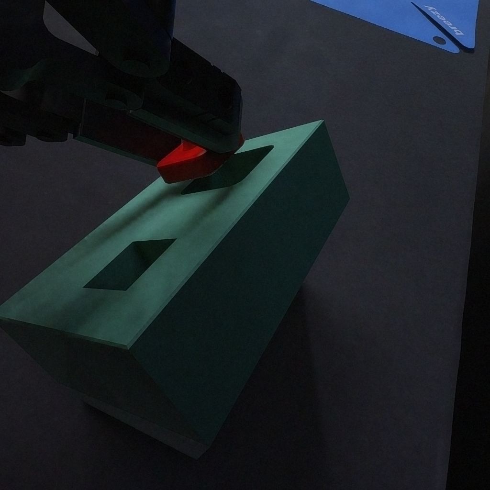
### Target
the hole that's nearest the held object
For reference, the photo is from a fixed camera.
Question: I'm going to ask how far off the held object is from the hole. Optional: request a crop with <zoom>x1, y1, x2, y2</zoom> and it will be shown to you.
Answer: <zoom>100, 60, 330, 290</zoom>
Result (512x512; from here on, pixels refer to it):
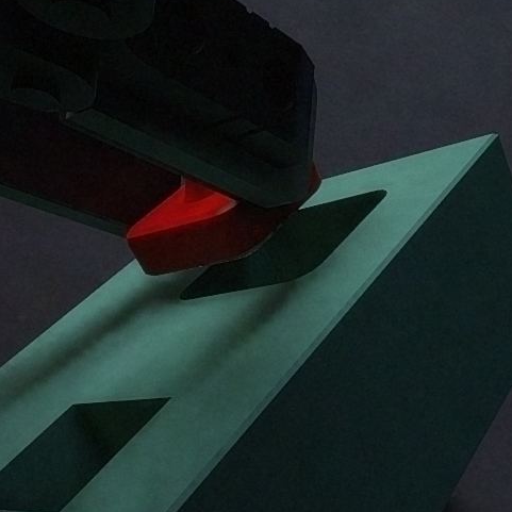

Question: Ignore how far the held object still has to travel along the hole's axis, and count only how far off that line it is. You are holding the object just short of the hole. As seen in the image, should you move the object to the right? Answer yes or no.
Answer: Yes

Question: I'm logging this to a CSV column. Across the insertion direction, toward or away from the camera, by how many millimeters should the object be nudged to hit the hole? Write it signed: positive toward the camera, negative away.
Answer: 3.6

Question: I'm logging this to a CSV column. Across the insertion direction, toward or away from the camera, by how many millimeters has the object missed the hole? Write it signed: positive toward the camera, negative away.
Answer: -3.6

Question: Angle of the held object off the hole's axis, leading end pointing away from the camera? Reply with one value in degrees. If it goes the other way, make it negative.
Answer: 0.9
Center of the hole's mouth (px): (282, 244)
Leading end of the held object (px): (235, 230)
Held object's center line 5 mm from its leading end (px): (221, 203)
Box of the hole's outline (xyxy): [168, 185, 396, 303]
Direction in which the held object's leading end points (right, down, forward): [0.41, 0.78, 0.47]
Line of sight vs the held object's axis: 75.2°
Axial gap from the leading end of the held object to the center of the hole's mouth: 4.6 mm
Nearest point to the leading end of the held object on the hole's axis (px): (270, 219)
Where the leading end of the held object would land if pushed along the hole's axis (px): (248, 255)
